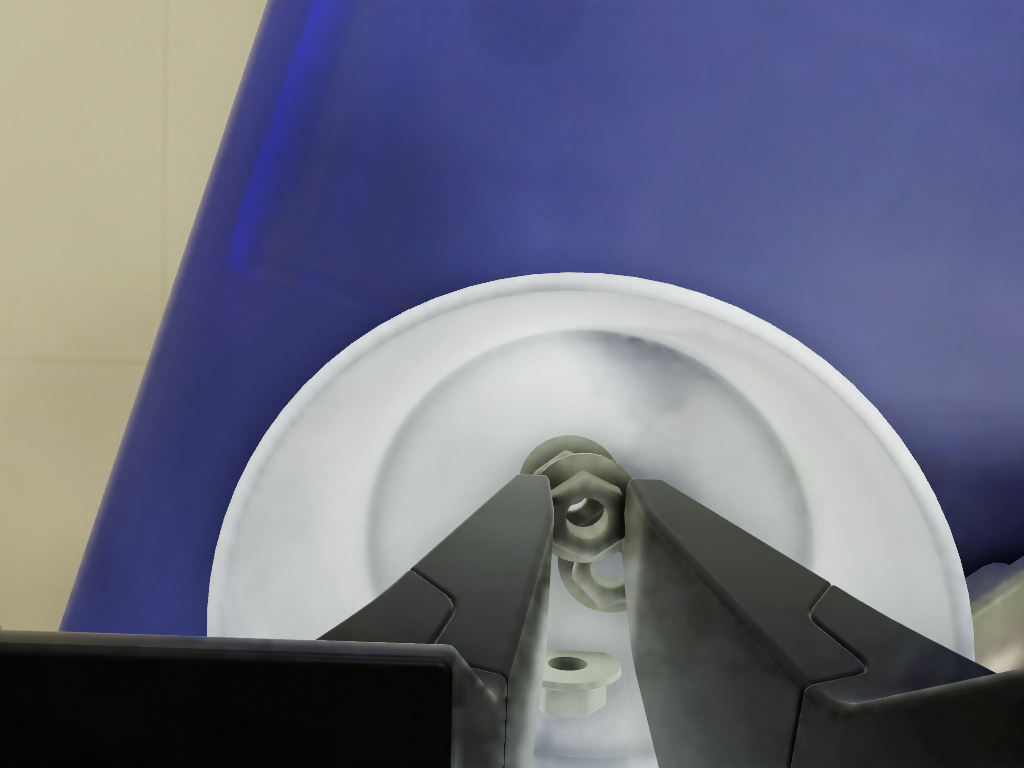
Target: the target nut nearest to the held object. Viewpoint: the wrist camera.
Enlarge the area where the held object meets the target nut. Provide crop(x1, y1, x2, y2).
crop(460, 380, 670, 590)
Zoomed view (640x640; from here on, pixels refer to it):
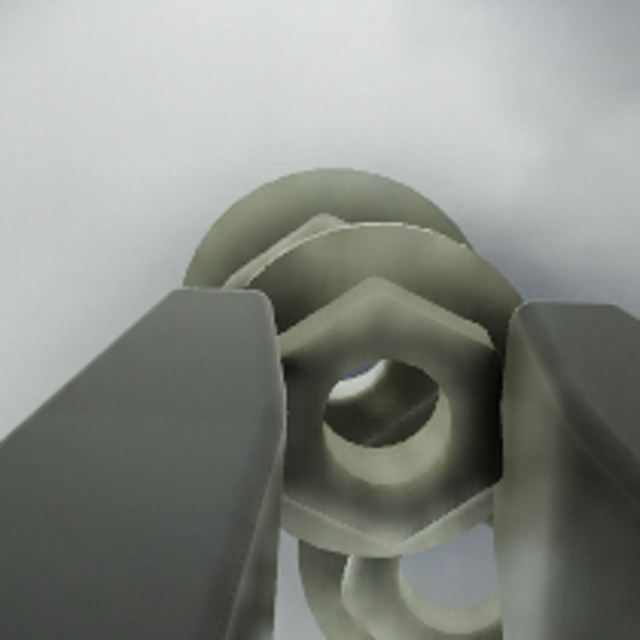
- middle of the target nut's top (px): [332, 342]
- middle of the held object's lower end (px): [376, 386]
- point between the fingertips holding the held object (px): [353, 423]
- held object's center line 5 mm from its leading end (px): [387, 422]
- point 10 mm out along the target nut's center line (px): [322, 384]
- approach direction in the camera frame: [0.10, -0.04, 0.99]
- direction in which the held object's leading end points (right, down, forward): [0.00, -0.15, 0.99]

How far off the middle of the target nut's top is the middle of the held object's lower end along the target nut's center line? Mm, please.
Unclear from nearly end-on: probably 0 to 7 mm. A side view would settle it.
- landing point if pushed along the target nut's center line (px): [378, 370]

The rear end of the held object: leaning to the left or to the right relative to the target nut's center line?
right

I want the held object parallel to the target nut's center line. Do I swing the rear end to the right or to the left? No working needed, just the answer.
left

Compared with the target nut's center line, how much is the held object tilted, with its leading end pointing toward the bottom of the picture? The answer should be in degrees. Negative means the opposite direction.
-6
